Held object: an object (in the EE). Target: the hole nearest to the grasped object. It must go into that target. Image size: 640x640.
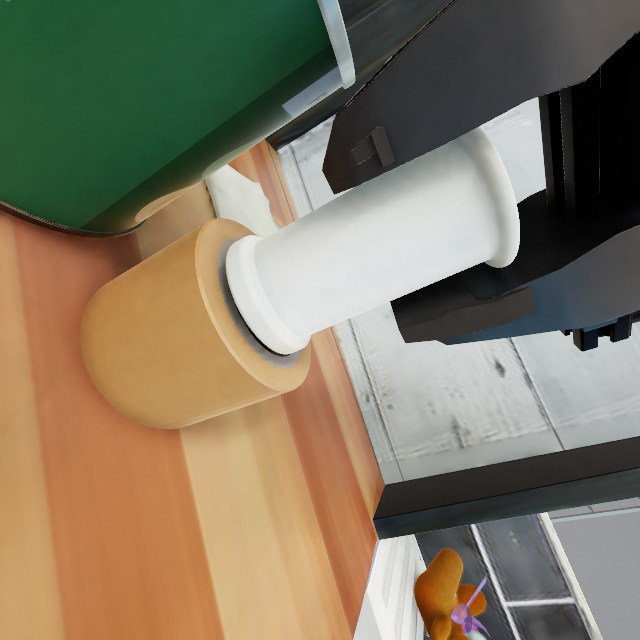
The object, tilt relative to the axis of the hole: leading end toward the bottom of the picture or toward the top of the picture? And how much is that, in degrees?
down, 1°

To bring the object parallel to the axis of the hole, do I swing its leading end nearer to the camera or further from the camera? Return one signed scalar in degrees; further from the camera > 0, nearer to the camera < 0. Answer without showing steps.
2

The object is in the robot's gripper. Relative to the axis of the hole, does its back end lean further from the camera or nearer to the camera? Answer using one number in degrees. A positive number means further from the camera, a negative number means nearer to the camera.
2

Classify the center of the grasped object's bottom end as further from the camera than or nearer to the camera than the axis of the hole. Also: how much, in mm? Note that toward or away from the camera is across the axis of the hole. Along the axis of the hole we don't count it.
nearer, 5.4 mm

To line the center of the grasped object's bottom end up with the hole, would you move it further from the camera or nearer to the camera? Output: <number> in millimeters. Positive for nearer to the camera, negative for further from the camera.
-5.4

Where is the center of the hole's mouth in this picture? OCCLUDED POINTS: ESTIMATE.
[267, 302]

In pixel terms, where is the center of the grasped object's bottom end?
[265, 299]

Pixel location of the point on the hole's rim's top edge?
[241, 248]

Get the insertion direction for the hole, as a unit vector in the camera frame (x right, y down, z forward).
[-0.88, 0.36, 0.31]

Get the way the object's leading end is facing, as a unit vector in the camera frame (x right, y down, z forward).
[-0.88, 0.38, 0.28]

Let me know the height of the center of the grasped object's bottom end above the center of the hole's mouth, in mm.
2.4 mm

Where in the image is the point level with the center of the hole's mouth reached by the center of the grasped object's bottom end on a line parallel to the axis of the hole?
[257, 302]
